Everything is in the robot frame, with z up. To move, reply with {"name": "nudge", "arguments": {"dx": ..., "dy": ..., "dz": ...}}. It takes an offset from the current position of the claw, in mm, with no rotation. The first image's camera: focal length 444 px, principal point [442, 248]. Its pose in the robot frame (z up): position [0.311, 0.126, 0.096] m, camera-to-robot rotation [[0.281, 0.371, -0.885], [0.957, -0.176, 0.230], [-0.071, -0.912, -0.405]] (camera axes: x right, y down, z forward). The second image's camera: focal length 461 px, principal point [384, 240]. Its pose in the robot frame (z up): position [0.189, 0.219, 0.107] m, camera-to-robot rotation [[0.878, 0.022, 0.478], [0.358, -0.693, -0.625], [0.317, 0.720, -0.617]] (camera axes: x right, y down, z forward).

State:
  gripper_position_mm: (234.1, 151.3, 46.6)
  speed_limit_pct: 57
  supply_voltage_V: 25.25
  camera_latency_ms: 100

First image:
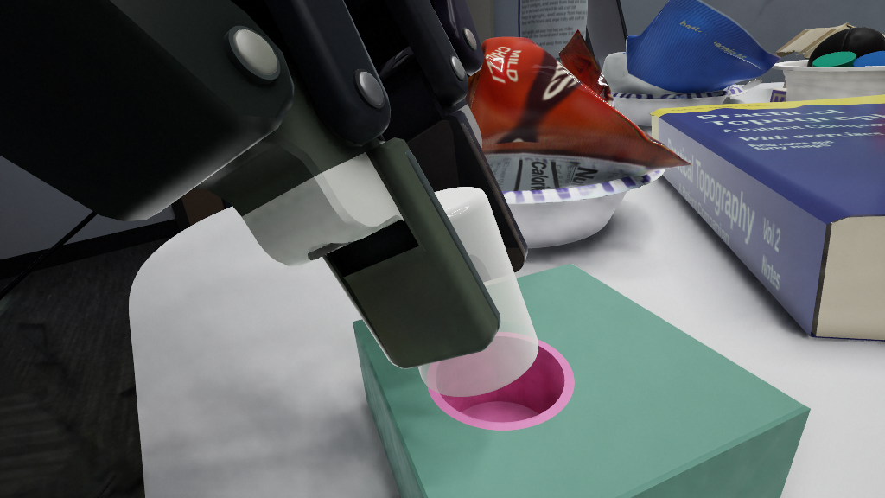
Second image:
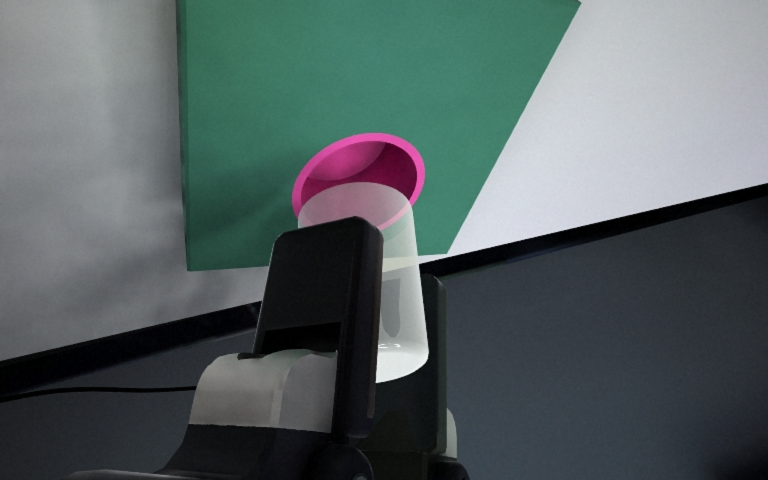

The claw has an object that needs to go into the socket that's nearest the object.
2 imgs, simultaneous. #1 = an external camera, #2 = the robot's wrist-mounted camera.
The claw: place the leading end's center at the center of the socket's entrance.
{"name": "nudge", "arguments": {"dx": 1.5, "dy": 4.2, "dz": -5.3}}

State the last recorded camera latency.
100 ms
